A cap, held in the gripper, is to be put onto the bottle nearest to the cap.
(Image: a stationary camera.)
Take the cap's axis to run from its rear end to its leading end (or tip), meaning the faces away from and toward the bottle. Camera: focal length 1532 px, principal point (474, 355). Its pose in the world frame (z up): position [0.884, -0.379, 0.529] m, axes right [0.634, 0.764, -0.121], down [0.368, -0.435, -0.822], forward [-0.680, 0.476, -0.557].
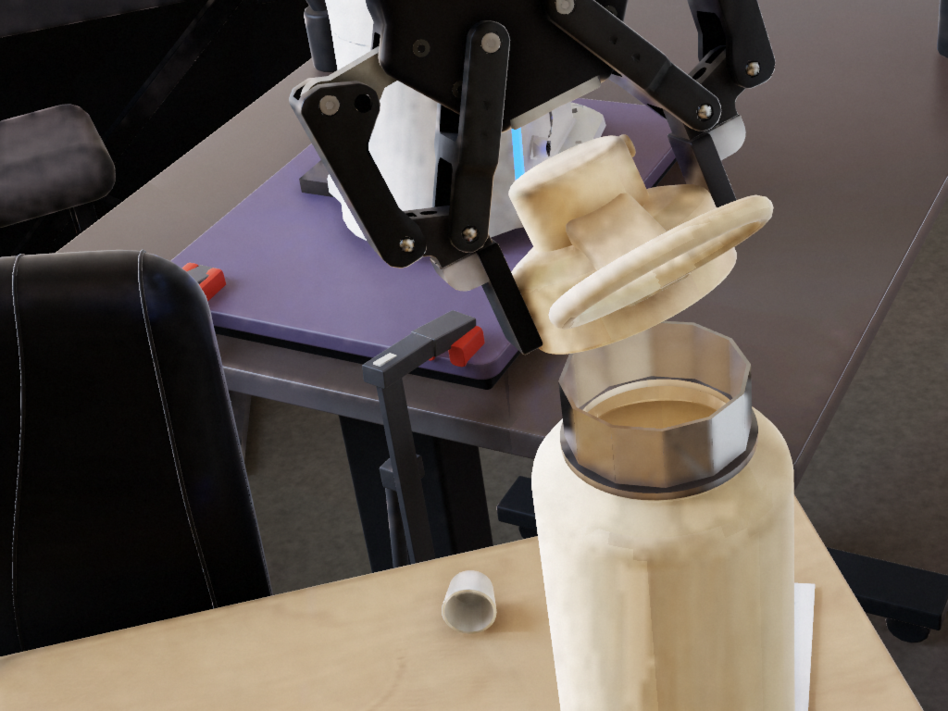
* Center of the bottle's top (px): (653, 373)
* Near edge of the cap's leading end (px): (627, 338)
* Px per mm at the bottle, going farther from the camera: 1.7
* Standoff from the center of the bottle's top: 30 mm
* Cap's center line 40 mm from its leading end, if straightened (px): (627, 190)
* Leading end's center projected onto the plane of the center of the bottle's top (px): (641, 376)
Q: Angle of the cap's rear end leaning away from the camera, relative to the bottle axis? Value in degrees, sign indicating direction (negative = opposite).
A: +15
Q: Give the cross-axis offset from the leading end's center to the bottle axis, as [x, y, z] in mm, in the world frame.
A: [1.8, 3.9, 0.0]
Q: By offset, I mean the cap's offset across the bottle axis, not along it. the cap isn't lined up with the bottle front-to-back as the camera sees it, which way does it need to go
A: back, away from the camera
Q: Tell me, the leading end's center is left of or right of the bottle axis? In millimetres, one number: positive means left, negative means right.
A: +4
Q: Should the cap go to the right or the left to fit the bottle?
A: It should go to the right.
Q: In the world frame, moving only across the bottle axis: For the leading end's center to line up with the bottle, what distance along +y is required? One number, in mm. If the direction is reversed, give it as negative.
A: +4
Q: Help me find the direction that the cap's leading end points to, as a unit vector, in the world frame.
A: [0.42, 0.09, -0.91]
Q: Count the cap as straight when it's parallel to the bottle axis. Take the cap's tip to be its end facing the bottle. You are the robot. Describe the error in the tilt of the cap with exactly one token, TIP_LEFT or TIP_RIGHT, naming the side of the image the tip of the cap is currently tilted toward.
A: TIP_RIGHT
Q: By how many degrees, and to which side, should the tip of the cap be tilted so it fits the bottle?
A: 20° to the left
